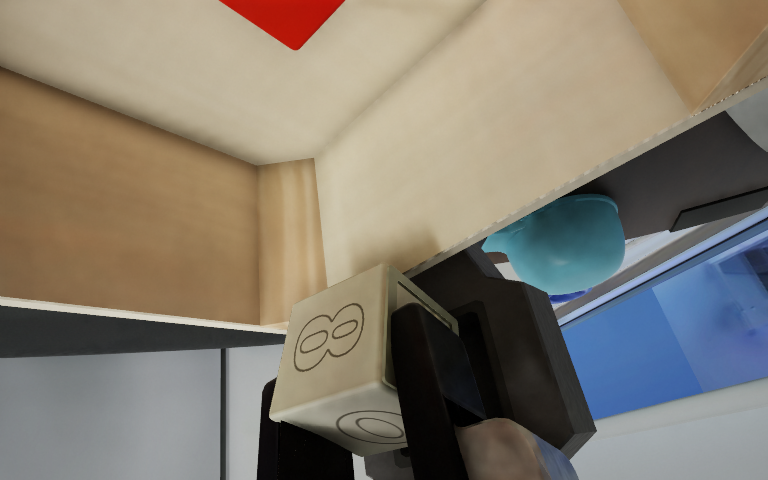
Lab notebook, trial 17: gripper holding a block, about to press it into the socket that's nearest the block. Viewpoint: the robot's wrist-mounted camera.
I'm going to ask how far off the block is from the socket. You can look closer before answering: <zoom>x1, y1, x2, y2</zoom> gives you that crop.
<zoom>270, 170, 580, 480</zoom>
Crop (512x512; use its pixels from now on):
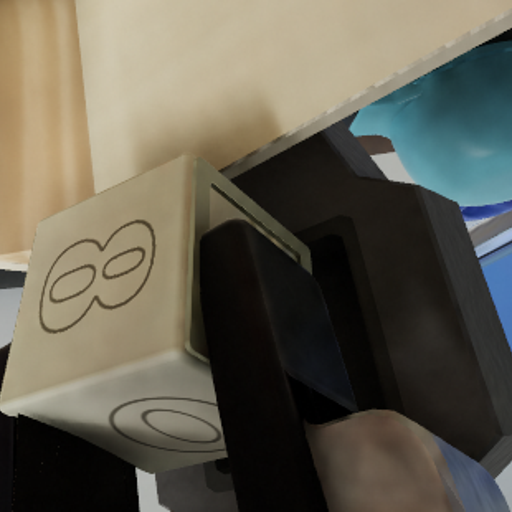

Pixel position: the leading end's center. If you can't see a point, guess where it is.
[231, 359]

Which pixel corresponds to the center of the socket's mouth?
[278, 354]

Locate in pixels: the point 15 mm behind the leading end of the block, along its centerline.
[169, 319]

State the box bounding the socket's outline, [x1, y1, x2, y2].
[187, 230, 396, 476]

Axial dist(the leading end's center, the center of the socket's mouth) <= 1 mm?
No

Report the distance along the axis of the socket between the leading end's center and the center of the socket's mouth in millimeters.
15.3 mm

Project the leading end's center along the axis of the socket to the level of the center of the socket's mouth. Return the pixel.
[288, 361]

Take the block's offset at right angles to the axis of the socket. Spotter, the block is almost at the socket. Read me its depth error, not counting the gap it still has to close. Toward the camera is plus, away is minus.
+2.0 mm

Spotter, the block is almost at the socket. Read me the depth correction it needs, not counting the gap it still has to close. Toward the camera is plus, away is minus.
-2.0 mm

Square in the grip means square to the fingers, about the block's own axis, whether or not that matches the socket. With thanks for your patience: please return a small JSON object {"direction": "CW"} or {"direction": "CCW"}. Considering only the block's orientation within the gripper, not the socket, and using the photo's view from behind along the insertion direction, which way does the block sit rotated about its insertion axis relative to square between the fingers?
{"direction": "CW"}

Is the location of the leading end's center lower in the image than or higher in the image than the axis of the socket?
Lower
